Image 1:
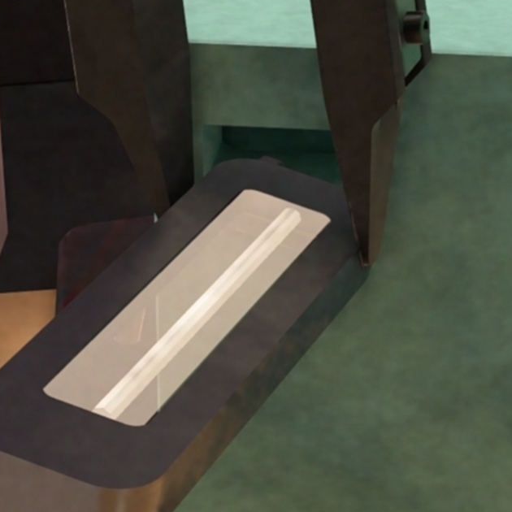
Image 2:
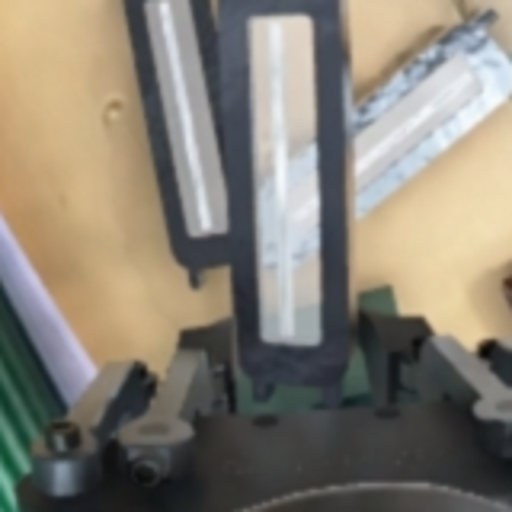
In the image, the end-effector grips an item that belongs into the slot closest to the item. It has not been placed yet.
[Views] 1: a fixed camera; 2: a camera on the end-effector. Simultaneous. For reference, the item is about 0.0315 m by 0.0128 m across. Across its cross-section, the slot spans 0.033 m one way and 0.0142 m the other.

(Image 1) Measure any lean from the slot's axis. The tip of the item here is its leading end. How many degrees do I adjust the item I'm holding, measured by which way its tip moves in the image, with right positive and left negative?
-13°
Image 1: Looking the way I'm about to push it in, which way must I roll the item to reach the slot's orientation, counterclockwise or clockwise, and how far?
Counterclockwise, 11°.
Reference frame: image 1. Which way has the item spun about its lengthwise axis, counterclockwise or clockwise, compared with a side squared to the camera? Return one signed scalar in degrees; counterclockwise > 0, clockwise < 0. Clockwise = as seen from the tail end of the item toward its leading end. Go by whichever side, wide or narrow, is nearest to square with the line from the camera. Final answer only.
28
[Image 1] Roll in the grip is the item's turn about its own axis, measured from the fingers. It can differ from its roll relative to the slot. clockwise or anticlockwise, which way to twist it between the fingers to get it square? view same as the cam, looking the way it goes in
anticlockwise
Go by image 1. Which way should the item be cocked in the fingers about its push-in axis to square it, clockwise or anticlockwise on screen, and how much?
anticlockwise, 18°
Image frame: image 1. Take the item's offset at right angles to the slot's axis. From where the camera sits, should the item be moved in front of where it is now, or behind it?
in front
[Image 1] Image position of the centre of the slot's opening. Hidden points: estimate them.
(293, 165)
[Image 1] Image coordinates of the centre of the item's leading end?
(320, 194)
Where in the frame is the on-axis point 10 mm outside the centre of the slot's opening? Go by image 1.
(287, 185)
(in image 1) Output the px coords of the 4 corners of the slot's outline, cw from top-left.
(203, 124), (384, 132), (383, 205), (203, 197)
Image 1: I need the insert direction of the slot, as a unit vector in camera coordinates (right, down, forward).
[0.09, -0.40, 0.91]
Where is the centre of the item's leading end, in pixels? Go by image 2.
(298, 400)
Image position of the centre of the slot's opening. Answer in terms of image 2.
(320, 414)
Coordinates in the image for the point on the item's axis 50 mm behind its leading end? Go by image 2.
(293, 226)
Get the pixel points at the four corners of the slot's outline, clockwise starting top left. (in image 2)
(264, 415), (377, 389), (379, 411), (260, 438)
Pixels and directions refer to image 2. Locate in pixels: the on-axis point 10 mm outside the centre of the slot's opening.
(310, 382)
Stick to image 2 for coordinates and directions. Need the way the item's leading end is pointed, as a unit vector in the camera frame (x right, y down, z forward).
[0.05, 0.99, 0.15]
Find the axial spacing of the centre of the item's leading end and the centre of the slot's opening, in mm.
3.9 mm
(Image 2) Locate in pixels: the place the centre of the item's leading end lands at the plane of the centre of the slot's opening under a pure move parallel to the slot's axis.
(302, 412)
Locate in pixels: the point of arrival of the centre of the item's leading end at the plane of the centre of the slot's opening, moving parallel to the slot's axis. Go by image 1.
(322, 186)
